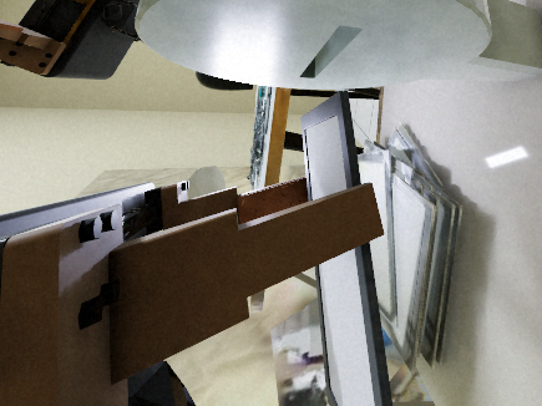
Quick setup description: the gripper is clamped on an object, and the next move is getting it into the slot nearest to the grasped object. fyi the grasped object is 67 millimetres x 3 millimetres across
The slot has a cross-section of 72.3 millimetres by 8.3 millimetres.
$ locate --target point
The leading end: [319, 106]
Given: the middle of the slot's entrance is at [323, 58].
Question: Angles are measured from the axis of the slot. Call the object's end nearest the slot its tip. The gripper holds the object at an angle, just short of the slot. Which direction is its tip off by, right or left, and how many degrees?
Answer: Left, 8 degrees
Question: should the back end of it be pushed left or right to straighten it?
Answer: left
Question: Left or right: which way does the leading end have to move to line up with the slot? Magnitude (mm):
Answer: 1.5 mm right
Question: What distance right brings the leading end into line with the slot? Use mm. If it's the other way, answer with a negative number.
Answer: +1.5
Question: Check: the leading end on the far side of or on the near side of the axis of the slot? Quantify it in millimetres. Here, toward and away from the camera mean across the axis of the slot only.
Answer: 5.5 mm to the far side
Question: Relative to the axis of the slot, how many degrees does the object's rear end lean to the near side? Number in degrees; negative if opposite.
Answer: -1
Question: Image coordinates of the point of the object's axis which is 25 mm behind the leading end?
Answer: [326, 169]
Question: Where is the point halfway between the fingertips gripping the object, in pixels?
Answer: [335, 195]
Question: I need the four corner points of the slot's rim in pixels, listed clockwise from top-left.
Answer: [339, 25], [363, 28], [314, 78], [299, 77]
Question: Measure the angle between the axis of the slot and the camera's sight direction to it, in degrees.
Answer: 73
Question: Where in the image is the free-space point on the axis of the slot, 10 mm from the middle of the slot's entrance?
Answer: [323, 81]
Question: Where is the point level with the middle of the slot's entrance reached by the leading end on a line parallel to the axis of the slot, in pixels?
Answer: [320, 62]
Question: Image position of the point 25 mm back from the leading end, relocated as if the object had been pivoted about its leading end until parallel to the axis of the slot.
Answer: [317, 169]
